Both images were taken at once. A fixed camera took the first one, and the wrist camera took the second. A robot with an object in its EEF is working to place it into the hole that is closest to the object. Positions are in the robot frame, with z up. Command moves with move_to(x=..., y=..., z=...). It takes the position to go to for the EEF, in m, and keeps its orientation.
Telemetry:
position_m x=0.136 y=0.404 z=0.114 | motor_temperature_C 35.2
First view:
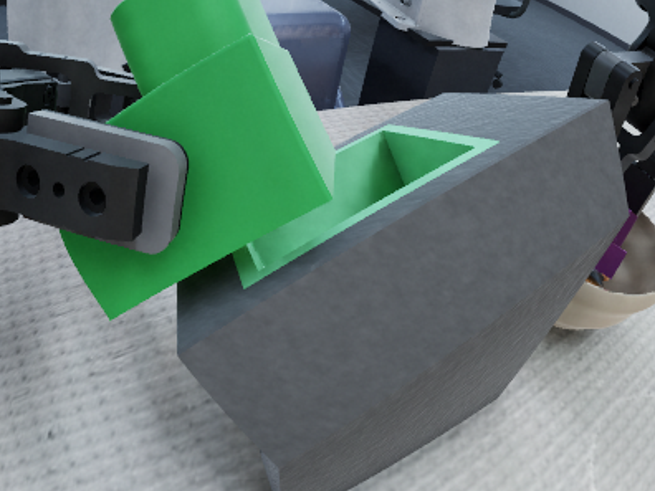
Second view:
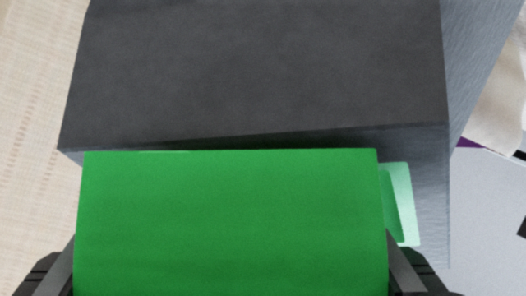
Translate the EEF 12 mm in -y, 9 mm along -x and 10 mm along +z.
move_to(x=0.127, y=0.392, z=0.124)
